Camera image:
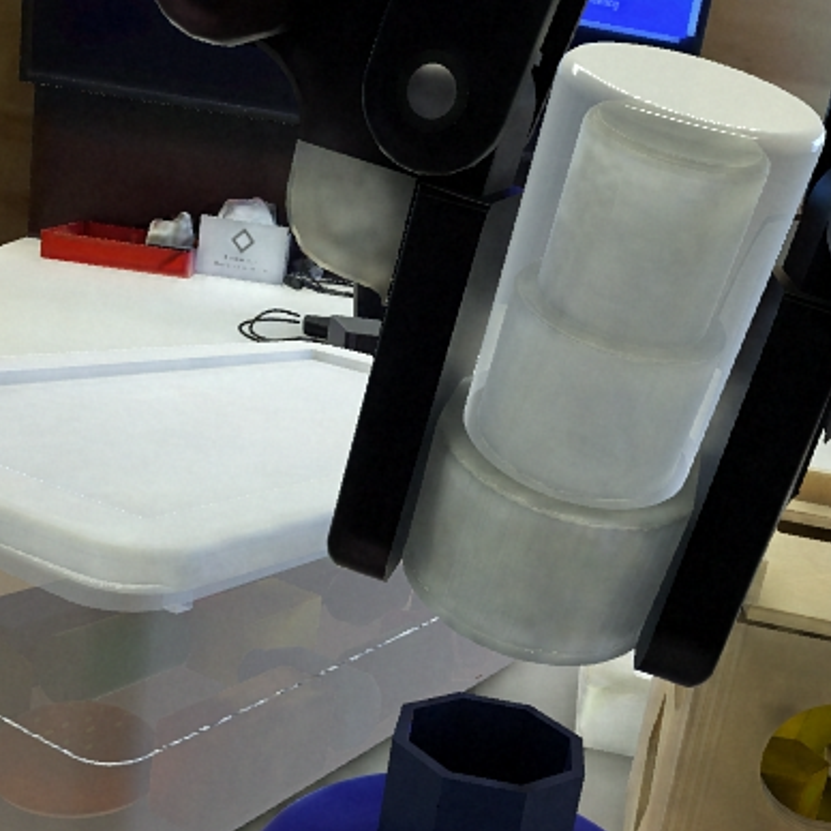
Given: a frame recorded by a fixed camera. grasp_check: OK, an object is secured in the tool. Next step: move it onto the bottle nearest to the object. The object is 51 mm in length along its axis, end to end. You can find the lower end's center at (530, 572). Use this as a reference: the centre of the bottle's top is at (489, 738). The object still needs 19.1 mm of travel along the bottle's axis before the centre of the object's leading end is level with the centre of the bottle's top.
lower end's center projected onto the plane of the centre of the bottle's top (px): (499, 734)
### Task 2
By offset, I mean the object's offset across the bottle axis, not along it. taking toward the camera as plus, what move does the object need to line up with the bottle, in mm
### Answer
+1.3 mm
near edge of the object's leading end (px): (508, 658)
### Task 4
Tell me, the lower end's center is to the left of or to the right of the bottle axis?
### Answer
right
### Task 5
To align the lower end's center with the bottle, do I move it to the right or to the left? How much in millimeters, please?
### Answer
left, 1.0 mm
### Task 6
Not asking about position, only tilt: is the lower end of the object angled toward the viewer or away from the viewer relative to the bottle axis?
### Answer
away
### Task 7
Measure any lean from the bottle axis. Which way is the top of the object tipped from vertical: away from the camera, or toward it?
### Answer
toward
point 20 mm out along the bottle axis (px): (521, 566)
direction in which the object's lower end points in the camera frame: [-0.21, 0.78, 0.59]
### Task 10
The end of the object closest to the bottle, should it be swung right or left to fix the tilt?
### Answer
It should be swung right.
